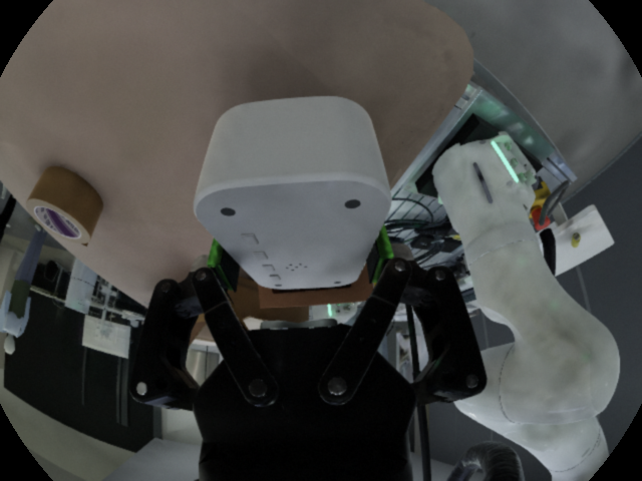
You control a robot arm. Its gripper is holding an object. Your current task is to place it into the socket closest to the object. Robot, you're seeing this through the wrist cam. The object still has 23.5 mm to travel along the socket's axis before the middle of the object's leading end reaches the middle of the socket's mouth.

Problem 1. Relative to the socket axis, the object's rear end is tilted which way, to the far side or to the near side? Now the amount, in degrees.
Near side, 10°
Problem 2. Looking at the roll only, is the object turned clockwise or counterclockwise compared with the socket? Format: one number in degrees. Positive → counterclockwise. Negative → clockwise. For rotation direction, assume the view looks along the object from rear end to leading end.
-1
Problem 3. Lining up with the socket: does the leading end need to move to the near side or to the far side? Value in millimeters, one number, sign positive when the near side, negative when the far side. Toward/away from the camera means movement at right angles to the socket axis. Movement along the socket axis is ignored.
-7
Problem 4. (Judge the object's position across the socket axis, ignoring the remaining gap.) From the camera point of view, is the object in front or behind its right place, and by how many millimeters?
In front, 7 mm
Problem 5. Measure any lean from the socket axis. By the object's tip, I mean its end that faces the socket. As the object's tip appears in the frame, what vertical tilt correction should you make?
Tip tilted up
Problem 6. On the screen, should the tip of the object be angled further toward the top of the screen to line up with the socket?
Yes
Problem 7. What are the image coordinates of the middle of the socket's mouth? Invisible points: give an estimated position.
(307, 265)
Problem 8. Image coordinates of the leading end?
(307, 262)
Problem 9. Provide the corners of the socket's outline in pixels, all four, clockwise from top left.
(268, 245), (345, 234), (351, 287), (272, 294)
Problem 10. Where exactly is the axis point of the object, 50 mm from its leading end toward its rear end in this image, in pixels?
(303, 236)
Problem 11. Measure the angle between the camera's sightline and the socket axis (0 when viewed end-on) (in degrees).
17°
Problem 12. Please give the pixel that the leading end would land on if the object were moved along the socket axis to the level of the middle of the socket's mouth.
(315, 263)
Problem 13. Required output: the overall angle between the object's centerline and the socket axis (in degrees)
21°
